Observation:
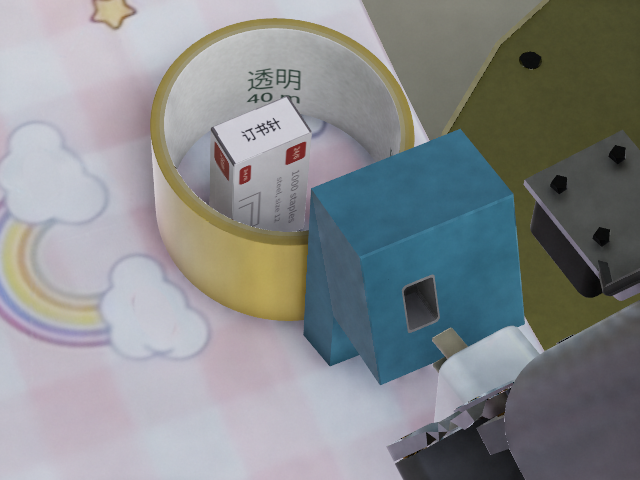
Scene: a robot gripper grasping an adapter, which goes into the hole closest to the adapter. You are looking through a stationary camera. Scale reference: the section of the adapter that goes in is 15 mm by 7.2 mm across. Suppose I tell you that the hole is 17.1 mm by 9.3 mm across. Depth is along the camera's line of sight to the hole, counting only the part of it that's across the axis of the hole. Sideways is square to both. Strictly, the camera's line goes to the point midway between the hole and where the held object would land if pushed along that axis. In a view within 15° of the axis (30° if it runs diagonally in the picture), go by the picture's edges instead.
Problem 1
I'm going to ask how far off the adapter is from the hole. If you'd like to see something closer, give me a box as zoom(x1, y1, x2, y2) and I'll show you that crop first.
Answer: zoom(370, 240, 540, 410)
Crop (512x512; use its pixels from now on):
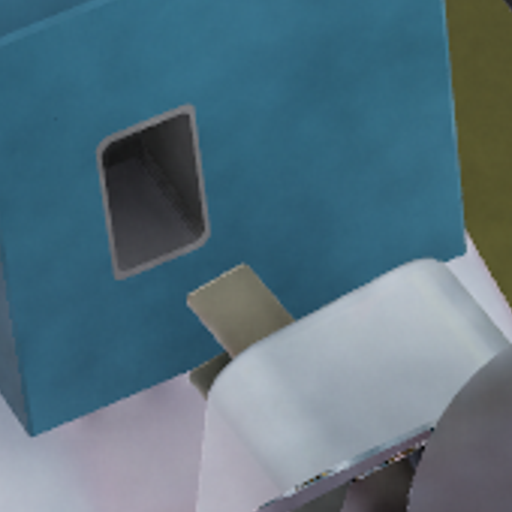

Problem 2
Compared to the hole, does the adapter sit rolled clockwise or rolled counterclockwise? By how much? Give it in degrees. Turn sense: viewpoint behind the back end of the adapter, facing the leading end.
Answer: 1° counterclockwise

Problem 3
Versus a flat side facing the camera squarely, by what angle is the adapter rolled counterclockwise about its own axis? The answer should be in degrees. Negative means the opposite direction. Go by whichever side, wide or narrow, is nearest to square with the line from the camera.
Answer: -19

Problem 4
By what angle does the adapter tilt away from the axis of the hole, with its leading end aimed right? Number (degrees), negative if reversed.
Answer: -2

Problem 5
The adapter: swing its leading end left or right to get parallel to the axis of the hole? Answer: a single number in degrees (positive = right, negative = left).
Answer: 2

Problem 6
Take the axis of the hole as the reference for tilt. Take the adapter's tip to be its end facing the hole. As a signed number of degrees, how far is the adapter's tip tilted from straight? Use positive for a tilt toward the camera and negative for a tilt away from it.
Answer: +14°

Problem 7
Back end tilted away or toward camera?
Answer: away

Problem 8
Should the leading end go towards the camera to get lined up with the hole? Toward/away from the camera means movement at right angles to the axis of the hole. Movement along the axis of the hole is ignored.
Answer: Yes

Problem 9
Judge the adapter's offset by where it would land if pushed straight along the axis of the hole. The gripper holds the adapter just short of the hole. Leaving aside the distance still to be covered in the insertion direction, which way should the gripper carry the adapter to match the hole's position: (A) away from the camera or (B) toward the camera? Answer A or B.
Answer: B

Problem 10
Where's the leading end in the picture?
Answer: (213, 317)

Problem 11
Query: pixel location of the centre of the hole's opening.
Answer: (153, 192)

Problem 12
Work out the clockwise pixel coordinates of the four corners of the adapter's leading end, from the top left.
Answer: (183, 292), (245, 257), (243, 341), (182, 375)

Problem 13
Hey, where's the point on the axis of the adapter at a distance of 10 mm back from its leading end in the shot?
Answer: (273, 394)

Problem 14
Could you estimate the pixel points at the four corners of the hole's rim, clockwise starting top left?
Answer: (100, 146), (189, 109), (206, 237), (118, 274)

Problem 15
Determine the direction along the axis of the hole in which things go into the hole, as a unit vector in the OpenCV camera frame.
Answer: [-0.41, -0.59, 0.70]

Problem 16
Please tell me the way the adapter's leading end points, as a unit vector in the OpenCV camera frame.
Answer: [-0.53, -0.69, 0.50]

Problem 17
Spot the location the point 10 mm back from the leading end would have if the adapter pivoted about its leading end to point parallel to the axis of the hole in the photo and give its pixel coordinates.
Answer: (262, 385)

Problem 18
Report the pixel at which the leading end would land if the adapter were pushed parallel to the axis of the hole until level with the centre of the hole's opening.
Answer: (155, 235)
